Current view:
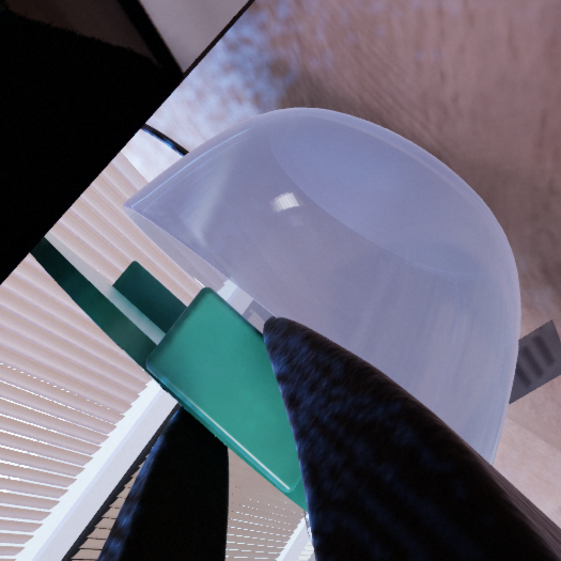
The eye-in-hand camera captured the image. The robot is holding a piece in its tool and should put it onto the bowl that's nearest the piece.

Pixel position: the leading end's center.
[198, 304]
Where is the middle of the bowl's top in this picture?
[267, 332]
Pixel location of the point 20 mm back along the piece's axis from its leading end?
[165, 346]
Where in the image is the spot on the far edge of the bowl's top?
[254, 332]
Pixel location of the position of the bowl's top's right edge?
[453, 488]
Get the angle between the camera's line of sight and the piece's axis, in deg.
86
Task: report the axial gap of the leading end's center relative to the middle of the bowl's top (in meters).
0.0083
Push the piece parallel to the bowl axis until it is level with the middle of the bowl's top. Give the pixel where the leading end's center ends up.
[211, 287]
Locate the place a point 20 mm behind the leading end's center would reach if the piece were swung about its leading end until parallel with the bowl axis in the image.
[165, 346]
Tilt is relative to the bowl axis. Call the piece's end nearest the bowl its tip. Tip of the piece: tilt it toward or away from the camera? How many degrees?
Toward, 3°
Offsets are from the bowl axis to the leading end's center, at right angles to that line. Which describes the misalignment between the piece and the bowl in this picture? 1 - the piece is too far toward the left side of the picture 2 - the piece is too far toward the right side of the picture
1
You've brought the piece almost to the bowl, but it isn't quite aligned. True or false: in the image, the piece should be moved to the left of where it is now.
False
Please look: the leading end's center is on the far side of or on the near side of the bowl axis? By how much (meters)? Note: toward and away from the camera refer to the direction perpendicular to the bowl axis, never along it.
Unclear from this view: probably between 0.0050 m to the near side and 0.0120 m to the far side. A closer look or another angle would help.
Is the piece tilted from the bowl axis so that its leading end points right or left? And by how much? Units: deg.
0°
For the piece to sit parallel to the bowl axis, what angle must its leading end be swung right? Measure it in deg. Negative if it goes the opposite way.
0
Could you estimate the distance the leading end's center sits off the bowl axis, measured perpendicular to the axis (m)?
0.0268
